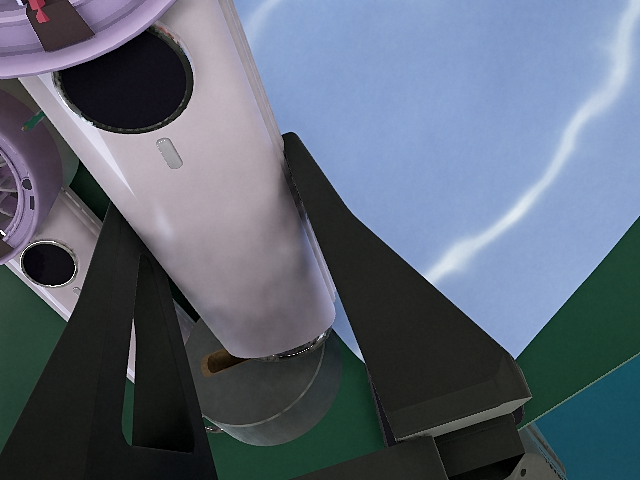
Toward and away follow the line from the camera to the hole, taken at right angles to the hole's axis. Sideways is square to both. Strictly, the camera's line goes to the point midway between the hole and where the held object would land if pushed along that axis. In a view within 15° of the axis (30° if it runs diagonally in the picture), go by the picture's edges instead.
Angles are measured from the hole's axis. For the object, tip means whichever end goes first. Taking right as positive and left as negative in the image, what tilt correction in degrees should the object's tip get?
5°
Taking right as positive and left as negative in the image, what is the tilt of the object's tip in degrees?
-5°
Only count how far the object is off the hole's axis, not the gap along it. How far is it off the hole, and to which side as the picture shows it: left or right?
10.7 mm to the right
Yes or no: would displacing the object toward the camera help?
No
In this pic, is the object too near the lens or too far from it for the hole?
Too near
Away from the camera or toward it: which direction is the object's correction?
Away from the camera.
